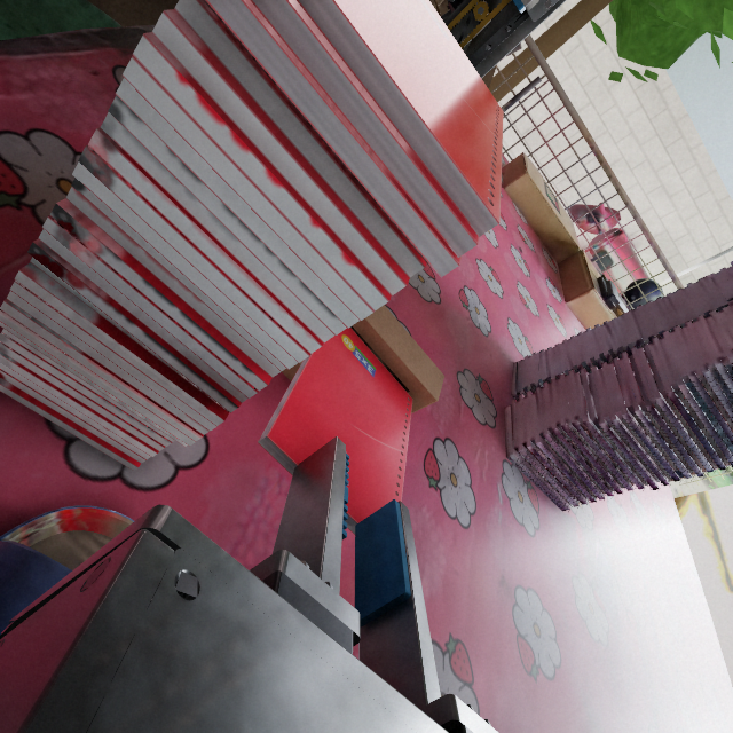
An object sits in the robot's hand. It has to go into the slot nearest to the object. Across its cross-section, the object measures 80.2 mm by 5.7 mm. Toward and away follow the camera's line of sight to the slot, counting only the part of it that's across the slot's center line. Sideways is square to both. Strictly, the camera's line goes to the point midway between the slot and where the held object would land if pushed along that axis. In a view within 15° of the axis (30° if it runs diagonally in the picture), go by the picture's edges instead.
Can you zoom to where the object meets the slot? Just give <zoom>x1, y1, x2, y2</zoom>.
<zoom>260, 260, 530, 530</zoom>
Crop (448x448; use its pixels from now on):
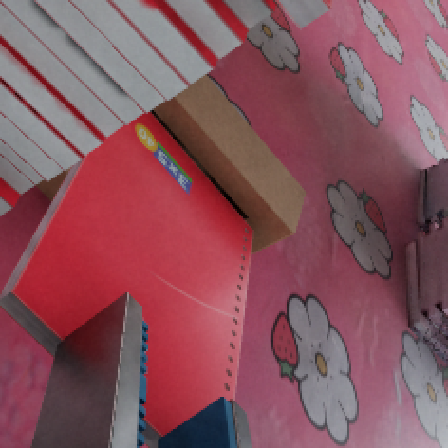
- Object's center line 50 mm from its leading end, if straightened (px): x=146, y=242
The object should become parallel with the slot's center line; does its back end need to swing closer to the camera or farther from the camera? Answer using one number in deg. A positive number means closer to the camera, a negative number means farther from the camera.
-8.9
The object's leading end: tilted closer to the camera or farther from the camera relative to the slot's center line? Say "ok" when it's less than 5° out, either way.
Farther
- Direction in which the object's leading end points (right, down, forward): [0.15, -0.48, 0.86]
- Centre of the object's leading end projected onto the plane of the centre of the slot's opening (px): x=188, y=158
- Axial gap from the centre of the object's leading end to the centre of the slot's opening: 3.2 mm
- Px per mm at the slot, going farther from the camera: 2.0
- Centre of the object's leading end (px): x=186, y=163
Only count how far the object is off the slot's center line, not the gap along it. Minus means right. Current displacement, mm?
-7.0 mm
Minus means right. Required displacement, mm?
7.0 mm
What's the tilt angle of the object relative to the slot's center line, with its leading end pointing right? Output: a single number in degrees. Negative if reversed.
-5.0
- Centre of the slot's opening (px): x=174, y=148
